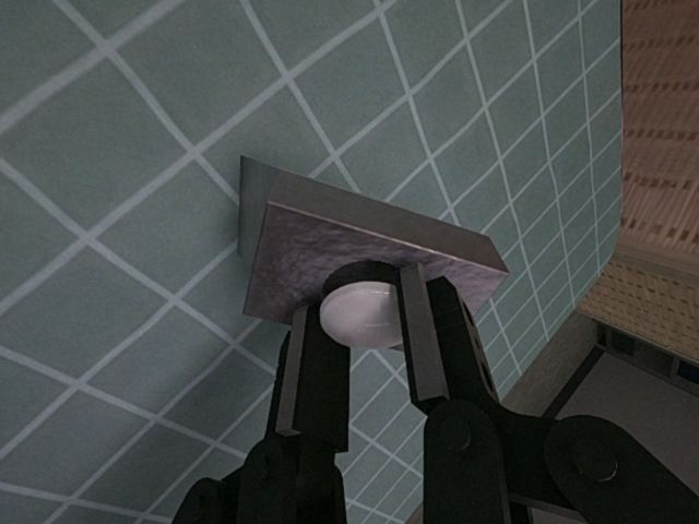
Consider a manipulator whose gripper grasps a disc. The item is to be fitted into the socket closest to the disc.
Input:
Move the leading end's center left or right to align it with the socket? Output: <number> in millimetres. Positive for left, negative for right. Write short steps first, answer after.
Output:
Leading end at [369, 301], socket at [367, 297]
Gap along the axis ≈ 4.5 mm
Pushed straight in, it lands at [369, 291]
Its miss has a component of 1.5 px right
Scale that way ≈ 3.13 px/mm
Offset = 1.5 / 3.13 = 0.5 mm
Answer: 0.5

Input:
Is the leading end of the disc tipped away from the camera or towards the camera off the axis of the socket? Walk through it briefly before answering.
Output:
If it were straight, the disc would be seen about 45° from end-on
It's seen about 51° from end-on
Its back end leans 51 - 45 = 6° away from the camera, so its leading end points towards the camera
Answer: towards

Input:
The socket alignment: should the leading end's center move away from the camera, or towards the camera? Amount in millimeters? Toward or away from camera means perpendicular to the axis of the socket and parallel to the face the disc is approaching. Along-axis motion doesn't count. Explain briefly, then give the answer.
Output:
Leading end at [369, 301], socket at [367, 297]
Gap along the axis ≈ 4.5 mm
Pushed straight in, it lands at [369, 291]
Its miss has a component of 6.0 px towards the camera
Scale that way ≈ 2.27 px/mm
Offset = 6.0 / 2.27 = 2.6 mm
Answer: away, 2.6 mm
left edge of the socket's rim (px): [321, 299]
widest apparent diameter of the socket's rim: 94 px
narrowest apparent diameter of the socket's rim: 68 px
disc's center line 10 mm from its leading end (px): [369, 328]
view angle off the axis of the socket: 44°
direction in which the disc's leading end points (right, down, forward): [0.03, -0.70, 0.71]
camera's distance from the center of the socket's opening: 11.0 cm
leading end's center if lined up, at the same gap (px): [368, 307]
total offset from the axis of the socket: 2.7 mm
